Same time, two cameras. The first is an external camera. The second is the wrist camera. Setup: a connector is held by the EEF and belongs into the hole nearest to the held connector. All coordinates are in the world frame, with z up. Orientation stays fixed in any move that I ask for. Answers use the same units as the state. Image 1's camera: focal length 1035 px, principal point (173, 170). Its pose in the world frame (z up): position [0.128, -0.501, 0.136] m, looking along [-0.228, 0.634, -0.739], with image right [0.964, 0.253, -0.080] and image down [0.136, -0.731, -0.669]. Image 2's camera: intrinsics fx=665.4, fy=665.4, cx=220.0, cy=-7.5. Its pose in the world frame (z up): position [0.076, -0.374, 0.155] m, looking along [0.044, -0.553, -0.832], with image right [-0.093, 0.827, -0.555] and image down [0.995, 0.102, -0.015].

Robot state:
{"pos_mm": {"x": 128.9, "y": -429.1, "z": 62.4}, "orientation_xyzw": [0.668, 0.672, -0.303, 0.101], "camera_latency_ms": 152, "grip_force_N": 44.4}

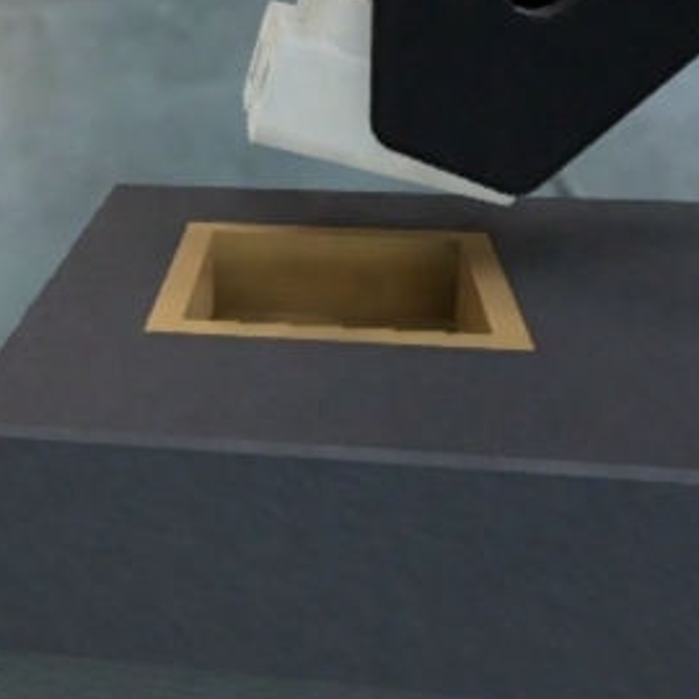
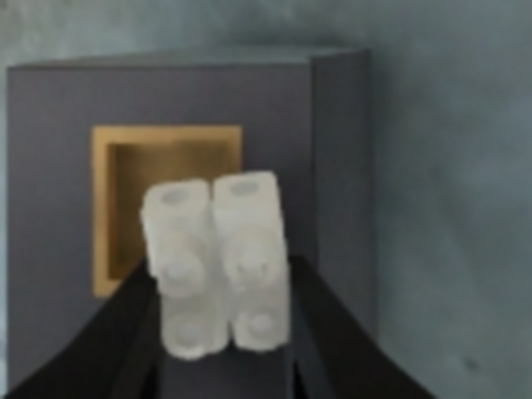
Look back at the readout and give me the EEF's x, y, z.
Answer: {"x": 128.9, "y": -429.1, "z": 62.4}
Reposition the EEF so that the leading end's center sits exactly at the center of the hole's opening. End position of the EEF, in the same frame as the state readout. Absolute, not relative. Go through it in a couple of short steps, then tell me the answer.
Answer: Now at {"x": 128.9, "y": -429.1, "z": 62.4}
Move by {"x": -0.6, "y": -13.8, "z": -2.8}
x: 128.9 - 0.6 = 128.3
y: -429.1 - 13.8 = -442.9
z: 62.4 - 2.8 = 59.6
Answer: {"x": 128.3, "y": -442.9, "z": 59.6}
